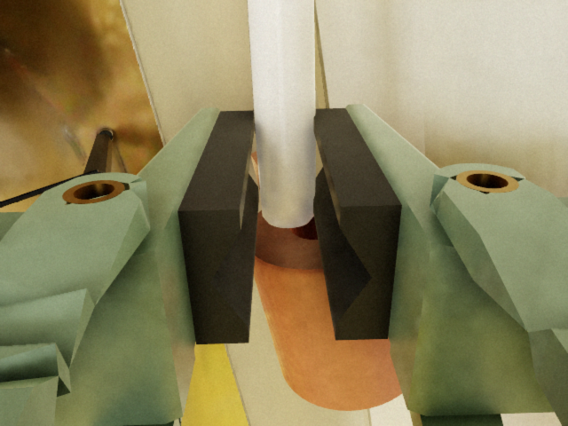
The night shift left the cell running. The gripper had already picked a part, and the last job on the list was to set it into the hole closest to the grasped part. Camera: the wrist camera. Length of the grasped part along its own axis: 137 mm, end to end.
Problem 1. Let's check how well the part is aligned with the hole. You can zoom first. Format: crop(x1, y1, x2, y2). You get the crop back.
crop(100, 0, 430, 330)
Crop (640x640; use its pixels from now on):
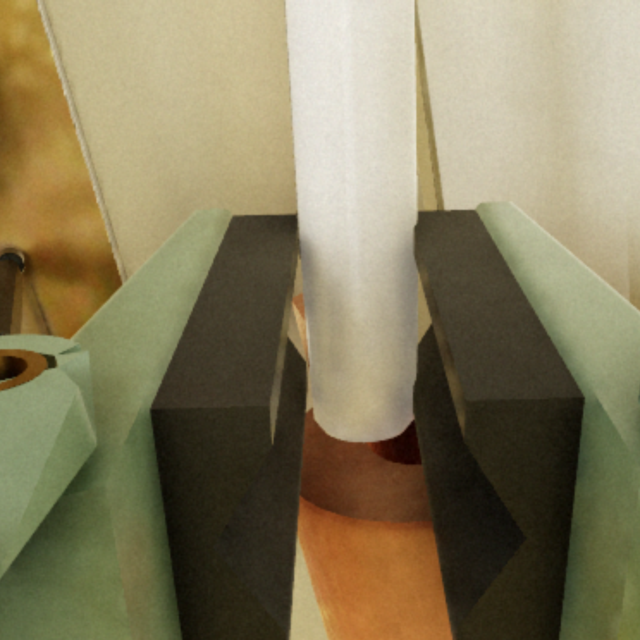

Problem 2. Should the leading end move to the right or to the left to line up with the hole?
Right

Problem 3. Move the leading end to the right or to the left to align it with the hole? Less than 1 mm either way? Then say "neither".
Right

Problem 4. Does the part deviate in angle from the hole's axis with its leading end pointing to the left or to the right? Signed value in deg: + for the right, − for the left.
-10

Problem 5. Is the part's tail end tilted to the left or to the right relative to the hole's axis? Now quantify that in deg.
10 degrees right

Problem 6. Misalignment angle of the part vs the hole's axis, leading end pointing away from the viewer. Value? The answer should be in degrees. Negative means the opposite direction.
-5

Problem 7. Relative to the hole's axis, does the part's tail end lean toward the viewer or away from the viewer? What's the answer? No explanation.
Away
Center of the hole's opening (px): (437, 425)
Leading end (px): (365, 425)
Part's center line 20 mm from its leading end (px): (359, 259)
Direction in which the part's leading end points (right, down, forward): [0.04, 0.92, 0.39]
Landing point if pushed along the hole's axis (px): (368, 439)
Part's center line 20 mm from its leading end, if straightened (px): (329, 267)
